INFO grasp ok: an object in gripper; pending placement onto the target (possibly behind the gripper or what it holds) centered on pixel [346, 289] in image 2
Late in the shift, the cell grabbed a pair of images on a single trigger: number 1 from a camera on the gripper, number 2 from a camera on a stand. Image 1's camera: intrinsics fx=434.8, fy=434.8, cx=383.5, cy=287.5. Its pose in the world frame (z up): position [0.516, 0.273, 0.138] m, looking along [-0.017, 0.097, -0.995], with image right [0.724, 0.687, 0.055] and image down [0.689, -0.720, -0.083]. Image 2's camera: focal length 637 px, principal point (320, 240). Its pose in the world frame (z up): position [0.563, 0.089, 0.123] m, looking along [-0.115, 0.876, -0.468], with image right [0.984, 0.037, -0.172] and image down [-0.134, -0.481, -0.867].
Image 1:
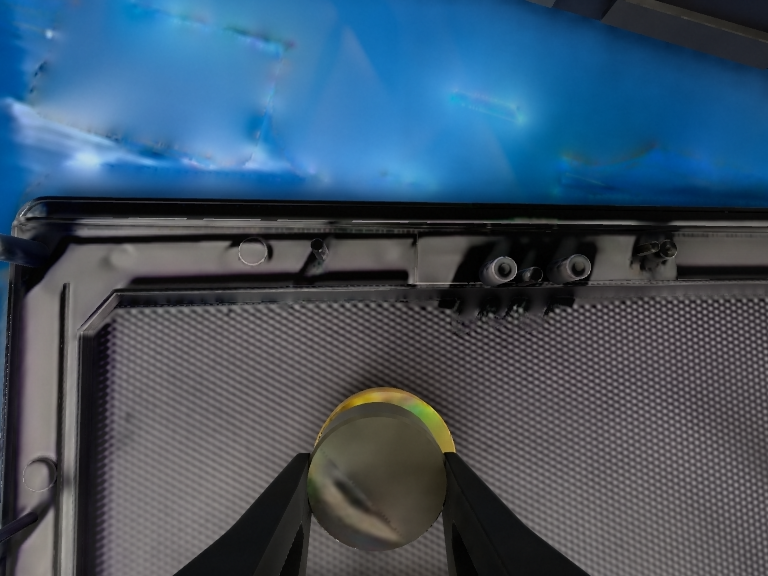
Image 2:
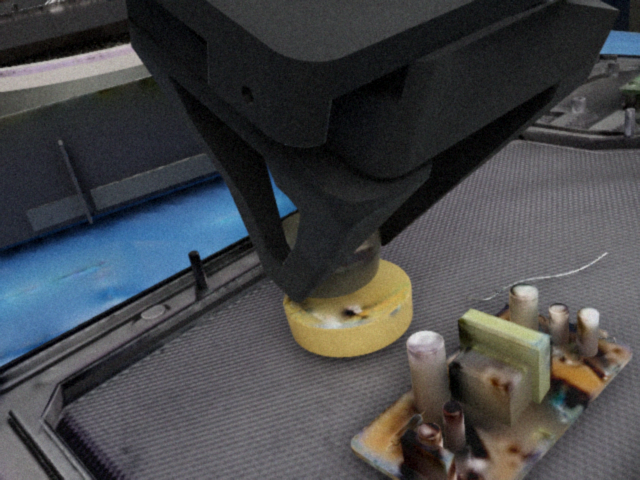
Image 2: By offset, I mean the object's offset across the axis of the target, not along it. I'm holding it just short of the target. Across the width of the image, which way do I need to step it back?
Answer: To the right.

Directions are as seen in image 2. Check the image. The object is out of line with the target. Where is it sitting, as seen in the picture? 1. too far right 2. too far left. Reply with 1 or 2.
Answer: 2

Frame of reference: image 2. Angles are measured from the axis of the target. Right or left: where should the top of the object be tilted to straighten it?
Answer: left

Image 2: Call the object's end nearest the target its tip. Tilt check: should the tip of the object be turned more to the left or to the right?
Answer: right

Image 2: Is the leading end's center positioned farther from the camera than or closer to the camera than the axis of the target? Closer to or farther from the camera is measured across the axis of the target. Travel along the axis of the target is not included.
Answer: farther

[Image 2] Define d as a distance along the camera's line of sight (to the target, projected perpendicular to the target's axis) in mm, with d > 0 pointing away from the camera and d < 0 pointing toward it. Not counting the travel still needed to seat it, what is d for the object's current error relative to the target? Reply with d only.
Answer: 1

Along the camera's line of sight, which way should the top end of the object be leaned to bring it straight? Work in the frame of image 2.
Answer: Away from the camera

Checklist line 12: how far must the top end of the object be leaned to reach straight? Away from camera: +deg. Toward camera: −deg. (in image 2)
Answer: 8°
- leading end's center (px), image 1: (376, 463)
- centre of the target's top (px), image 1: (385, 464)
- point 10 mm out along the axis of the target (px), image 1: (387, 477)
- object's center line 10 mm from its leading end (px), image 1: (377, 484)
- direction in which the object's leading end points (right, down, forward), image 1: [-0.03, -0.08, 1.00]
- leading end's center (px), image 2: (327, 263)
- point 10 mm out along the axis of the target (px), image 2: (340, 261)
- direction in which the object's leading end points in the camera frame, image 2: [0.09, 0.80, 0.59]
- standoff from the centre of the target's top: 9 mm
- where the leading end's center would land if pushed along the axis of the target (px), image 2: (332, 290)
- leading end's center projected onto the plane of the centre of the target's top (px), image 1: (375, 452)

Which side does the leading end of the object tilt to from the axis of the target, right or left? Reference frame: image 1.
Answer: right

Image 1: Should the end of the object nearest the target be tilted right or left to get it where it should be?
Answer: left
